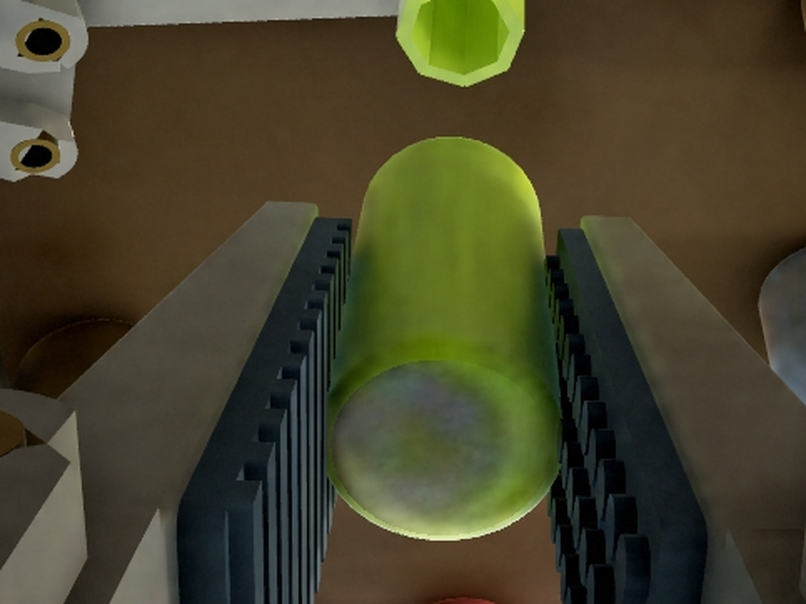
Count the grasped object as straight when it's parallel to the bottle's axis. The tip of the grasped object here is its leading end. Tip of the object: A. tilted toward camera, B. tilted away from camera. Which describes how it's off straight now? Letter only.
B
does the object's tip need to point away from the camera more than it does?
no
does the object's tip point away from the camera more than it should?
yes
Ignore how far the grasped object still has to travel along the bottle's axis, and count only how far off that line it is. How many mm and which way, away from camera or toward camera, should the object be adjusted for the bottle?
6 mm toward the camera.
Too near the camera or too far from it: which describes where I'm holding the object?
Too far from it.
